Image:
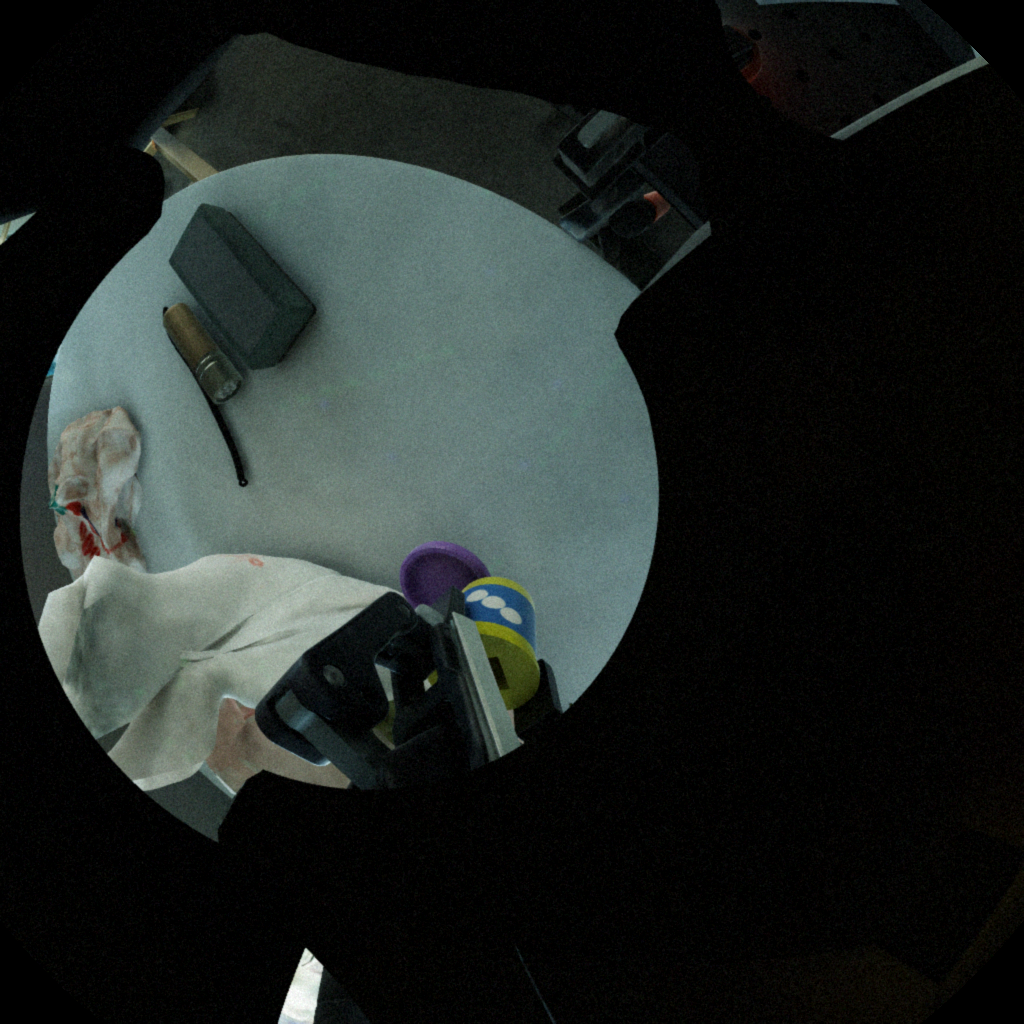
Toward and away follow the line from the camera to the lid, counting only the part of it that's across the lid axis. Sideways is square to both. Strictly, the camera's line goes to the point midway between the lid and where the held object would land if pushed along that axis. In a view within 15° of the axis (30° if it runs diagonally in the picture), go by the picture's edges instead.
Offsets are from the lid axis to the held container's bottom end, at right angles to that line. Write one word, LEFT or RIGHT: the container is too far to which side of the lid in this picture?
RIGHT

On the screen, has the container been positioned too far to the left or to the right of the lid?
It has been positioned too far to the right.

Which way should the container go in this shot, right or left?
It should go left.

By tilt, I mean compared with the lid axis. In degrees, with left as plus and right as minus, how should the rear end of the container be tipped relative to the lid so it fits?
+8°

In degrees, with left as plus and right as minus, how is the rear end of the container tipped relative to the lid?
-8°

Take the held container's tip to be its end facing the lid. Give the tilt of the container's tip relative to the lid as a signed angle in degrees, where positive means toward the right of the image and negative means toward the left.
-8°
